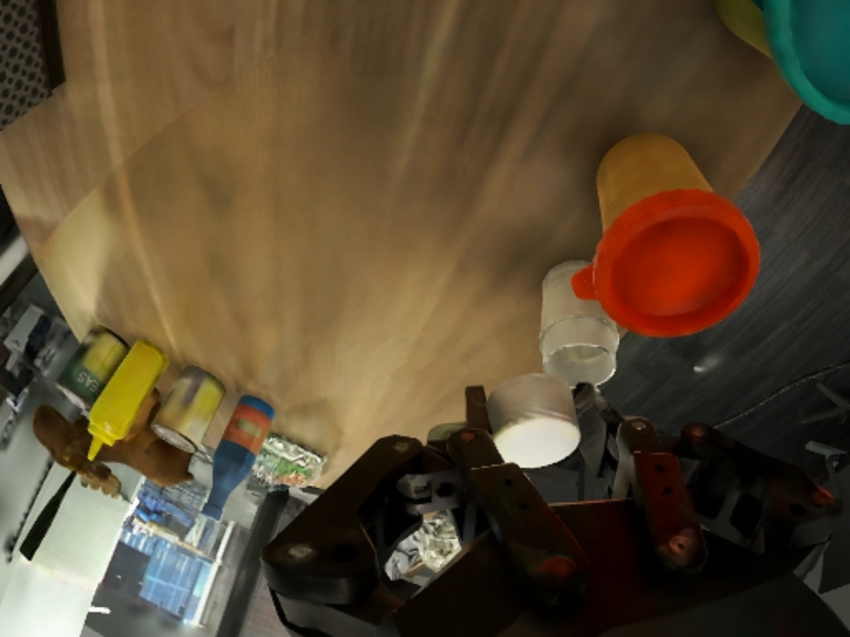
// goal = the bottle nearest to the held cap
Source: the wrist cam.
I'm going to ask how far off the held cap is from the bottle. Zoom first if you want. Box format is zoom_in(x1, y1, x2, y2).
zoom_in(360, 240, 680, 560)
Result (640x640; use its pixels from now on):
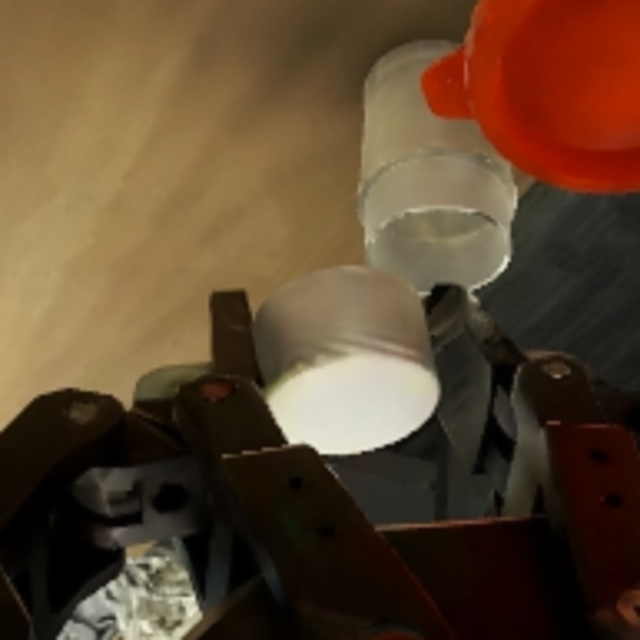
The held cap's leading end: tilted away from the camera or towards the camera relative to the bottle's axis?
away
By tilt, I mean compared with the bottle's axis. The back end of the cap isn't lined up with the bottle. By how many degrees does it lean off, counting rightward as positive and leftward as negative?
+12°
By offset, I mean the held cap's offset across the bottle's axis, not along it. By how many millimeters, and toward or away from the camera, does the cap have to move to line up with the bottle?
1.7 mm toward the camera.
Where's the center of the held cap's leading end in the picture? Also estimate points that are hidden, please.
(337, 324)
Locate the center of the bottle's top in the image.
(438, 254)
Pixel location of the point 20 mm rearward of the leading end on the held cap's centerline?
(351, 412)
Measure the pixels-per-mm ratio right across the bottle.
5.0
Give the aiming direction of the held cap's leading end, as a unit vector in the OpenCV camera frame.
[0.03, -0.65, 0.76]
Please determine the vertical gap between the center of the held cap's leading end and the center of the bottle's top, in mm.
15.5 mm
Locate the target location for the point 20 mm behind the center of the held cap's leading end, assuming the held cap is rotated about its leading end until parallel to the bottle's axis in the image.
(329, 418)
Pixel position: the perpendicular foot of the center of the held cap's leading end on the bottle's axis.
(439, 321)
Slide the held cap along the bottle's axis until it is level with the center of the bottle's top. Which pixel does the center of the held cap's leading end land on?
(342, 258)
